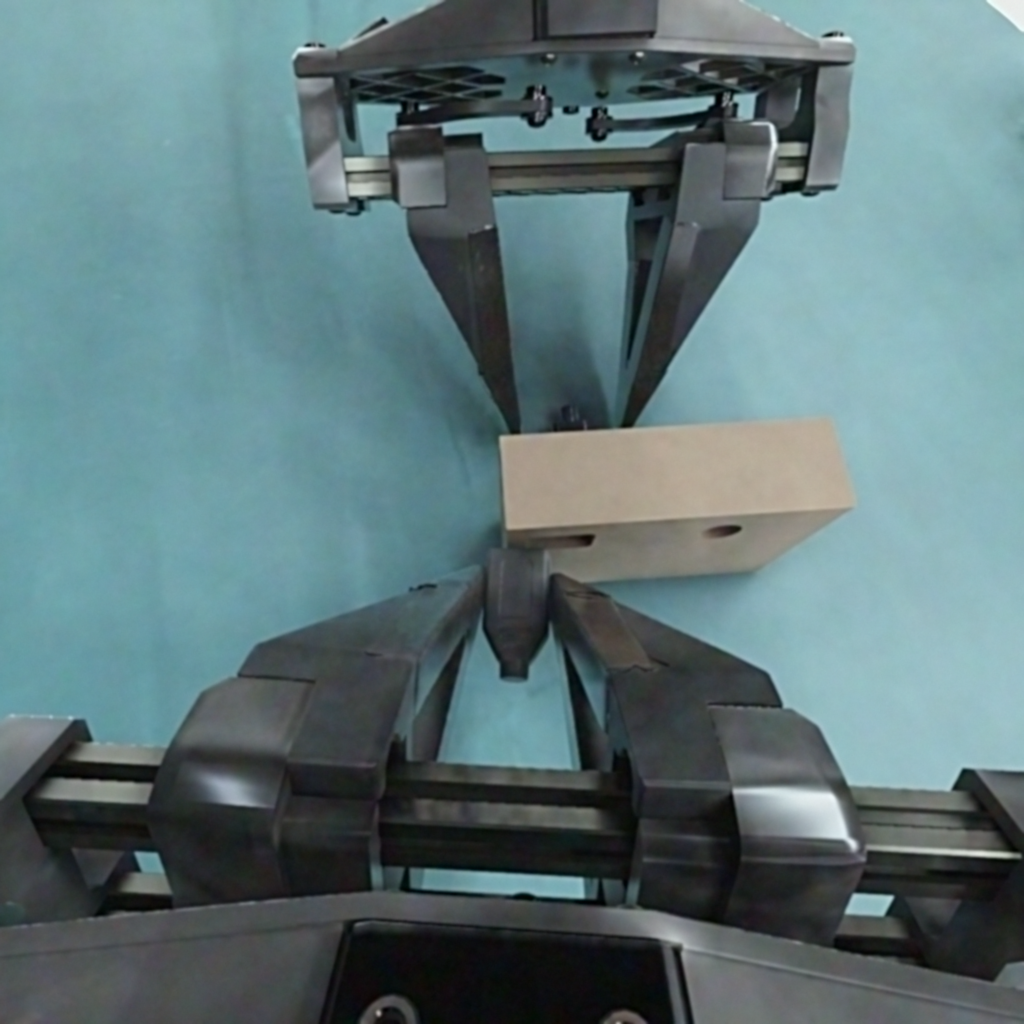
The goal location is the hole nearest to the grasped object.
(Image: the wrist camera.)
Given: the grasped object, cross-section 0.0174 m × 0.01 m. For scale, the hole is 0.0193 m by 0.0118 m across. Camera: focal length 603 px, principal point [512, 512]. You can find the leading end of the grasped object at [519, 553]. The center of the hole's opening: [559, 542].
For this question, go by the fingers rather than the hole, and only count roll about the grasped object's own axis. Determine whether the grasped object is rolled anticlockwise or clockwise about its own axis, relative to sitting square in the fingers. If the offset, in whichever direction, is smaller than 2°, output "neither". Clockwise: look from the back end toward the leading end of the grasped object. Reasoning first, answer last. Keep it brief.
Across its leading end, its midline runs from [489, 553] to [550, 553]
Square in the fingers, that would run from [488, 552] to [550, 555]
So it's rolled about 6° anticlockwise
=> anticlockwise
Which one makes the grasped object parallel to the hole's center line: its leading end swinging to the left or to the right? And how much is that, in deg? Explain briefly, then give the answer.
Leading end at [519, 553]
30 mm back along its center line: [514, 660]
If it were straight, that would be at [528, 662]
The difference has a component of 12.8 px to the left
At about 3.82 px/mm, that's 12.8 / 3.82 = 3.4 mm
Its back end leans asin(3.4 / 30) = 7° that way, so its leading end points to the right
=> 7° left
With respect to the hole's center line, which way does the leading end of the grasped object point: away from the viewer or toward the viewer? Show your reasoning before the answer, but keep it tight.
Leading end at [519, 553]
30 mm back along its center line: [514, 660]
If it were straight, that would be at [528, 662]
The difference has a component of 1.8 px toward the viewer
At about 0.48 px/mm, that's 1.8 / 0.48 = 3.8 mm
Its back end leans asin(3.8 / 30) = 7° that way, so its leading end points away from the viewer
=> away
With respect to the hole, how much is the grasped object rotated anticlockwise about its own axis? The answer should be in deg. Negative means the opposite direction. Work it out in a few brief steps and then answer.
Across its leading end, its midline runs from [489, 553] to [550, 553]
Matched to the hole, that would run from [488, 552] to [550, 555]
So it's rolled about 6° anticlockwise
=> +6
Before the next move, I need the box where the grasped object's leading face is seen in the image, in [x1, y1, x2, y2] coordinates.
[486, 546, 551, 560]
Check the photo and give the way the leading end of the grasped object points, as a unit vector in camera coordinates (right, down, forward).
[0.05, -0.89, 0.46]
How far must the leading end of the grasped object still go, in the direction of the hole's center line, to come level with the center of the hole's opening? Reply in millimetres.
1.3 mm
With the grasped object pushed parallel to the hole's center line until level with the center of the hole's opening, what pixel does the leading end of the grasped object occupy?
[519, 549]
